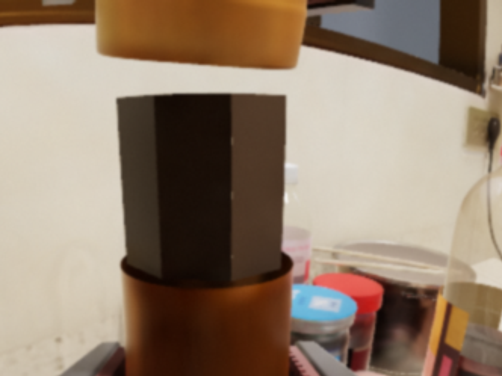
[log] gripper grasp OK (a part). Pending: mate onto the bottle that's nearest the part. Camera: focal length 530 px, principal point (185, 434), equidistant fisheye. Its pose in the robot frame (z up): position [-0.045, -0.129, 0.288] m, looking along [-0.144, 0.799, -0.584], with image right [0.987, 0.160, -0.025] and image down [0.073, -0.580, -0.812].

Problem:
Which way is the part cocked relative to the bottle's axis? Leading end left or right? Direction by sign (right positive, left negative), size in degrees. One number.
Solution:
-6
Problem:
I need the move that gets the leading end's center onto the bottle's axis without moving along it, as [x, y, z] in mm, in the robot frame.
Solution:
[1.3, -2.2, 0.0]
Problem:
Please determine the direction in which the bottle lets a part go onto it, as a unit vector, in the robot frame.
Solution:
[0.00, 0.00, -1.00]
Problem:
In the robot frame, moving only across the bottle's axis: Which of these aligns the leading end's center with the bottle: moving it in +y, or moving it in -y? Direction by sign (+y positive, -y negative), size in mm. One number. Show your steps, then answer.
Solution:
Move right ≈ 1.0 mm, along [0.99, 0.13, 0.00]
Move away from the camera ≈ -2.3 mm, along [-0.13, 0.99, 0.00]
y: 1.0 × 0.13 + -2.3 × 0.99 = -2.1 mm
=> -2.1
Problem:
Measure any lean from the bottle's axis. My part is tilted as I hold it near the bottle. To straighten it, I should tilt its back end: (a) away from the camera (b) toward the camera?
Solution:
a
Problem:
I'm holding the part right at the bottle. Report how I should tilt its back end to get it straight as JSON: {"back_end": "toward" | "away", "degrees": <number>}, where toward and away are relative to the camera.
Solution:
{"back_end": "away", "degrees": 10}
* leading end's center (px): (196, 55)
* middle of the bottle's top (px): (203, 93)
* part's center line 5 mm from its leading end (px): (199, 27)
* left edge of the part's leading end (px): (97, 52)
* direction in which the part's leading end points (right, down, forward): [-0.07, 0.69, 0.72]
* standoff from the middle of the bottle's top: 6.9 mm
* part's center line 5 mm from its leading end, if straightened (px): (196, 28)
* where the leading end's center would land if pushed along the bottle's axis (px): (197, 93)
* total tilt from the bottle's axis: 12°
